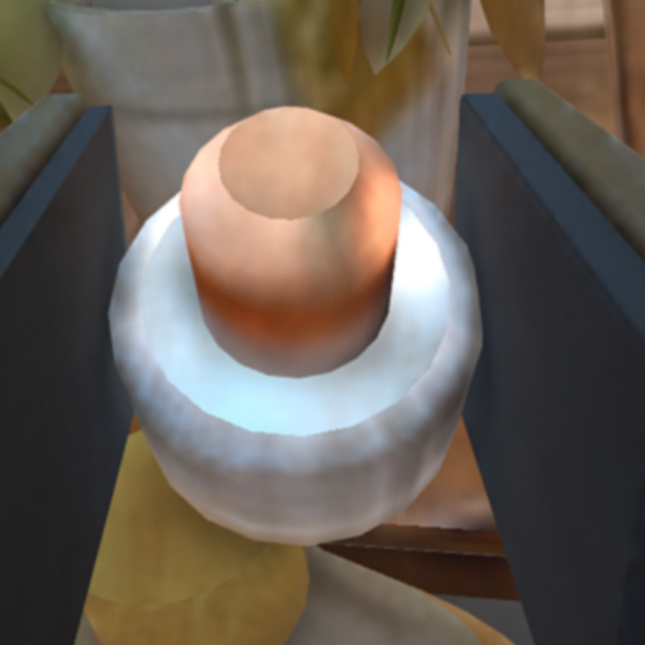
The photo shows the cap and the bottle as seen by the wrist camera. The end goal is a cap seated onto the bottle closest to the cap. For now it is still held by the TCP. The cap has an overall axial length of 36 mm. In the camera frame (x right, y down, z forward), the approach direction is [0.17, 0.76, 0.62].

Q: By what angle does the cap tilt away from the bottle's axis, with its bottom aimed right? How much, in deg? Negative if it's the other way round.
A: -2
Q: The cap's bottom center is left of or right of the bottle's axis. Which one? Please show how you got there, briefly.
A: Bottom at [299, 389], bottle at [169, 504]
Gap along the axis ≈ 11.6 mm
Pushed straight on, it lands at [317, 469]
Its miss has a component of 151.3 px right
Scale that way ≈ 9.55 px/mm
Offset = 151.3 / 9.55 = 15.8 mm
So: right
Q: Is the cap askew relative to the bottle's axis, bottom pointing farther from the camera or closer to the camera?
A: farther
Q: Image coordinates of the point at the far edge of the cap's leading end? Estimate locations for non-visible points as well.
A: [257, 260]
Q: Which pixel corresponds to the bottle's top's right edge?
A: [283, 469]
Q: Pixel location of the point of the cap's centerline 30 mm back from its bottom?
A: [291, 214]
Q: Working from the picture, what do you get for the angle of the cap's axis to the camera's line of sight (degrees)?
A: 25°
